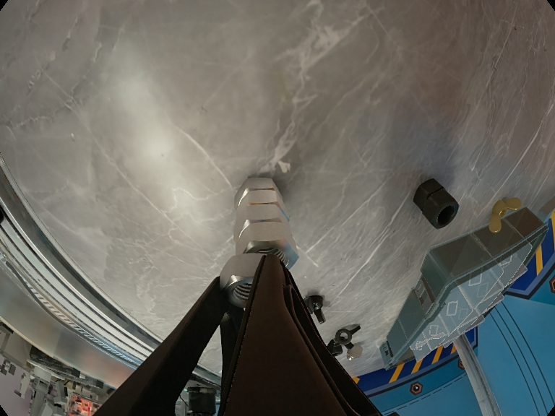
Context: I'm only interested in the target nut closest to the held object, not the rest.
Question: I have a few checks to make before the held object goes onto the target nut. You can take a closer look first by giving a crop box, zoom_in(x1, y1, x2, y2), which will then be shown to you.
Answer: zoom_in(150, 200, 310, 360)
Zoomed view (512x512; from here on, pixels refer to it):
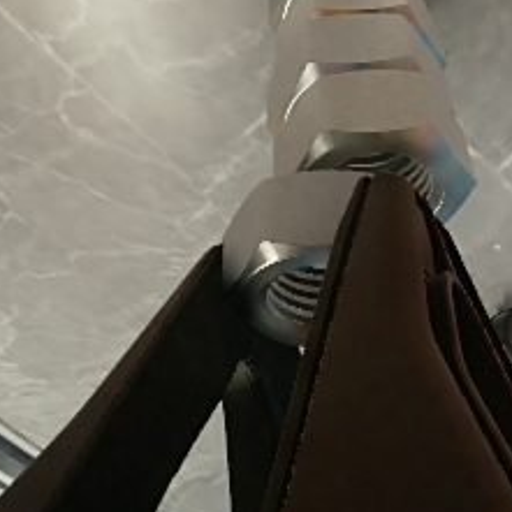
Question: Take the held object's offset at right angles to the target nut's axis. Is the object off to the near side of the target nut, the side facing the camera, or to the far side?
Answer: far
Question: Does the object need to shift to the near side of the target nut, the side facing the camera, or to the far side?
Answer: near
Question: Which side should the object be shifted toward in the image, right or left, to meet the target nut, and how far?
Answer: Right, 7 mm
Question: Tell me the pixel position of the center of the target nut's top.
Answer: [375, 199]
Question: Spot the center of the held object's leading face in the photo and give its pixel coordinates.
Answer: [323, 227]
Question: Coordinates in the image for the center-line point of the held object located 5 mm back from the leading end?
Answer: [325, 259]
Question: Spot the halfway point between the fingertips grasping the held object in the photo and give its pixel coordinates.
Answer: [324, 244]
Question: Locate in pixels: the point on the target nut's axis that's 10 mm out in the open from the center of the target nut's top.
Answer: [383, 262]
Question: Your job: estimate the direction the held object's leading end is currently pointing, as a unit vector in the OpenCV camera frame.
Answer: [-0.12, -0.59, 0.80]
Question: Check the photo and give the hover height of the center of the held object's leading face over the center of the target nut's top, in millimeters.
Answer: 1
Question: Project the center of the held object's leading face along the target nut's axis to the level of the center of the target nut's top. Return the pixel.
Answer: [323, 220]
